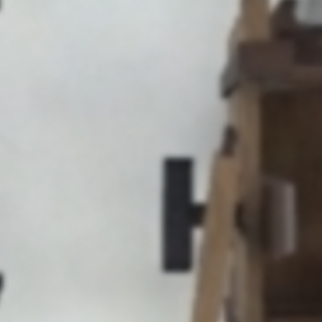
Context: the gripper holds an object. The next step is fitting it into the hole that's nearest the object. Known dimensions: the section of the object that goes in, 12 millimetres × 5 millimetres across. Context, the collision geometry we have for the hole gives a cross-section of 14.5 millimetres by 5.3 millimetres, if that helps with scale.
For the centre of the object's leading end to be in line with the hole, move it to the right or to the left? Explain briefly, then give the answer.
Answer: Leading end at [230, 125], hole at [255, 77]
Gap along the axis ≈ 17.5 mm
Pushed straight in, it lands at [230, 75]
Its miss has a component of 25.5 px to the left
Scale that way ≈ 2.83 px/mm
Offset = 25.5 / 2.83 = 9.0 mm
Answer: right
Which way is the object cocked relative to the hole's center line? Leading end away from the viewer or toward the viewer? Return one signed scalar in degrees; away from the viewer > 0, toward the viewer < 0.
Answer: -7
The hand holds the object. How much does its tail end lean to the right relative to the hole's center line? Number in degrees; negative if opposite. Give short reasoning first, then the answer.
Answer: Leading end at [230, 125]
50 mm back along its center line: [212, 264]
If it were straight, that would be at [232, 269]
The difference has a component of 20.5 px to the left
At about 2.84 px/mm, that's 20.5 / 2.84 = 7.2 mm
Its tail end leans asin(7.2 / 50) = 8° that way, so its leading end points to the right
Answer: -8
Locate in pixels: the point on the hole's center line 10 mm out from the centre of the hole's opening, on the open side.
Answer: [255, 105]
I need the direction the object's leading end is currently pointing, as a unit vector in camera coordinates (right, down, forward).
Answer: [0.13, -0.98, -0.13]
